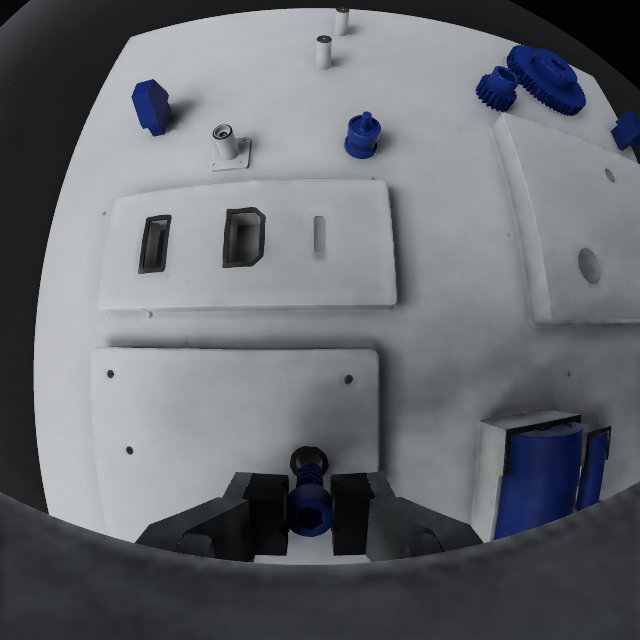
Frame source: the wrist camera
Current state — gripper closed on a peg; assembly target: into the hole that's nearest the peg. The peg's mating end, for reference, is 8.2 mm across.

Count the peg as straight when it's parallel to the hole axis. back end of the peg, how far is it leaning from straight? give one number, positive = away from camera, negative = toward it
+7°

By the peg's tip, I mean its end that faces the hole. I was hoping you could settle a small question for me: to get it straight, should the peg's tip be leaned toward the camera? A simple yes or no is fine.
No

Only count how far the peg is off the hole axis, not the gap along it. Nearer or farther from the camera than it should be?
farther

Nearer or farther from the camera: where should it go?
nearer

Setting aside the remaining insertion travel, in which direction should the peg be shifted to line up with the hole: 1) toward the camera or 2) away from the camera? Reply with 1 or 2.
1
